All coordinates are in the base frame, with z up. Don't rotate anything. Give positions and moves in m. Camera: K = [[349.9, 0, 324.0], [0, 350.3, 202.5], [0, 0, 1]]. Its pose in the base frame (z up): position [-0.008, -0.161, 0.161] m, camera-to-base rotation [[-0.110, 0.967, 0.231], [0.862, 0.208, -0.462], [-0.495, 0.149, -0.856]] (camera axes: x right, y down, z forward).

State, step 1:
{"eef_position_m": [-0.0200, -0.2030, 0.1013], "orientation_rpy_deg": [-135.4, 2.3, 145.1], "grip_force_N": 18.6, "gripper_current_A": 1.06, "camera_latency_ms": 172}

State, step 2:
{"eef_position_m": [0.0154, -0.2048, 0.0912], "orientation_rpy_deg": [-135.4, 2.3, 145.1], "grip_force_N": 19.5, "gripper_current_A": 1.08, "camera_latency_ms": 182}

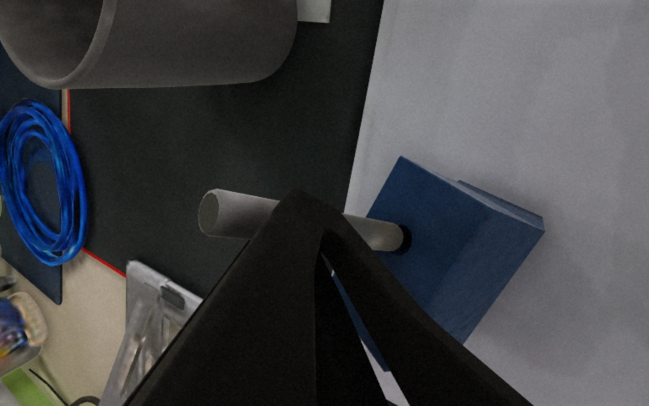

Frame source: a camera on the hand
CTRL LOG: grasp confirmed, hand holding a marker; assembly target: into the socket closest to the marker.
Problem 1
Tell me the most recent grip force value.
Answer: 19.5 N
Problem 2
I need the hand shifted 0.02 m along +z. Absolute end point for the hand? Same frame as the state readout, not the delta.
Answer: [0.0154, -0.2048, 0.1112]
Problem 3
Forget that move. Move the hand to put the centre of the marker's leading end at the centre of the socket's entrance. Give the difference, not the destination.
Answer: [0.0002, 0.0025, 0.0003]
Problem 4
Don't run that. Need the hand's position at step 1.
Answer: [-0.0200, -0.2030, 0.1013]
